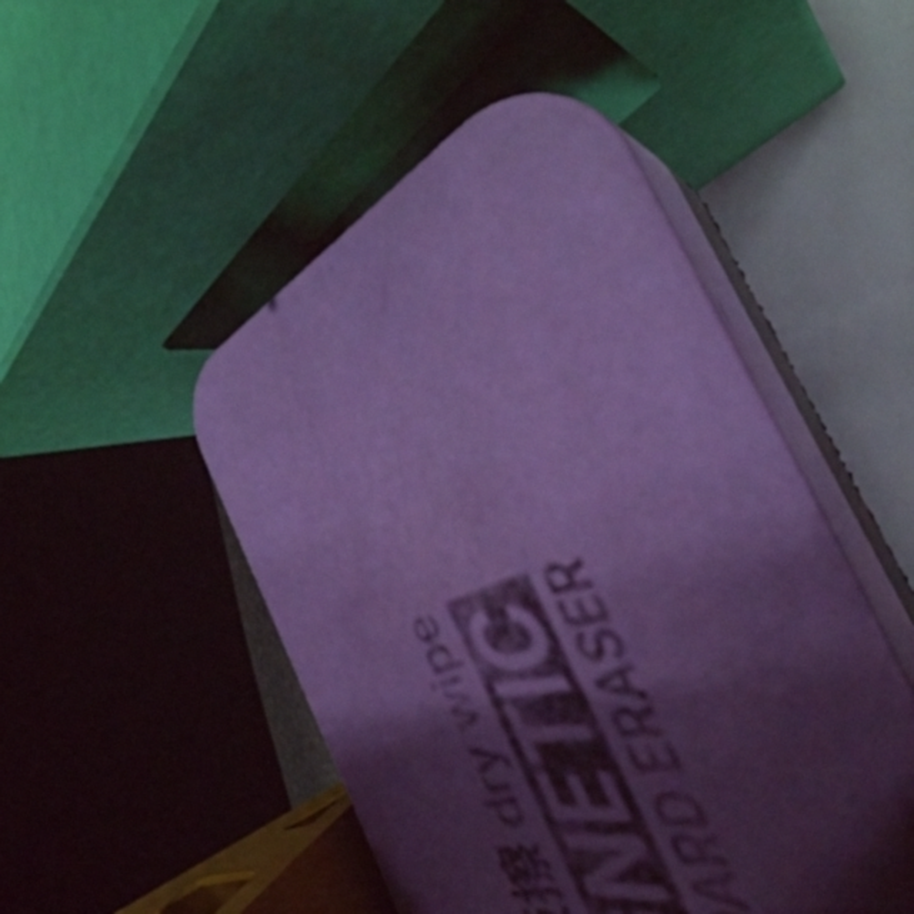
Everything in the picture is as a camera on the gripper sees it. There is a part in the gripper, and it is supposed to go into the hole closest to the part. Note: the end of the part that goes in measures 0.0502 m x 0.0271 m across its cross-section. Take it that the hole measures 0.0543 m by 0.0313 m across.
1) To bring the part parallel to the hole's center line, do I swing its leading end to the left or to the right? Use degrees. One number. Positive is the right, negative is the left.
1
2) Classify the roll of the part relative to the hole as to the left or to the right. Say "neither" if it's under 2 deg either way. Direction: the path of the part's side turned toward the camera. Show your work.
Across its leading end, its midline runs from (288, 352) to (576, 119)
Matched to the hole, that would run from (300, 351) to (567, 113)
So it's rolled about 6° to the right
Answer: right
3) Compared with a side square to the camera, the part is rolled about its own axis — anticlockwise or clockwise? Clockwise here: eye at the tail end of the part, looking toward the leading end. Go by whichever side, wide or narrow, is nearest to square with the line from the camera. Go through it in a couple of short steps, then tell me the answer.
Across its leading end, its midline runs from (288, 352) to (576, 119)
Square to the camera, that would run from (235, 342) to (591, 162)
So it's rolled about 28° anticlockwise
Answer: anticlockwise
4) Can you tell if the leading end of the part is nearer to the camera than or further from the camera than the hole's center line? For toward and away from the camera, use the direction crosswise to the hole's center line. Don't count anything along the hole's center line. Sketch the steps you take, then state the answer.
Leading end at (409, 254), hole at (396, 224)
Gap along the axis ≈ 5.9 mm
Pushed straight in, it lands at (387, 204)
Its miss has a component of 22.1 px nearer to the camera
Scale that way ≈ 4.94 px/mm
Offset = 22.1 / 4.94 = 4.5 mm
Answer: nearer
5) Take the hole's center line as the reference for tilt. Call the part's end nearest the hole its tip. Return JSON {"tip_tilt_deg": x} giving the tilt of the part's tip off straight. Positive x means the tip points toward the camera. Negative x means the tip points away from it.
{"tip_tilt_deg": 3}
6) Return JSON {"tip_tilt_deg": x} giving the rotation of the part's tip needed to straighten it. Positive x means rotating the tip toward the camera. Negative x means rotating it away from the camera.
{"tip_tilt_deg": -3}
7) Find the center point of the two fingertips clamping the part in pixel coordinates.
(660, 724)
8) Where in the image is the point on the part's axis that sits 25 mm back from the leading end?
(516, 476)
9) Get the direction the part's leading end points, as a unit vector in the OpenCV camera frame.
[-0.43, -0.90, 0.10]
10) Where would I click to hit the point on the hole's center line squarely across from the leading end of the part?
(417, 271)
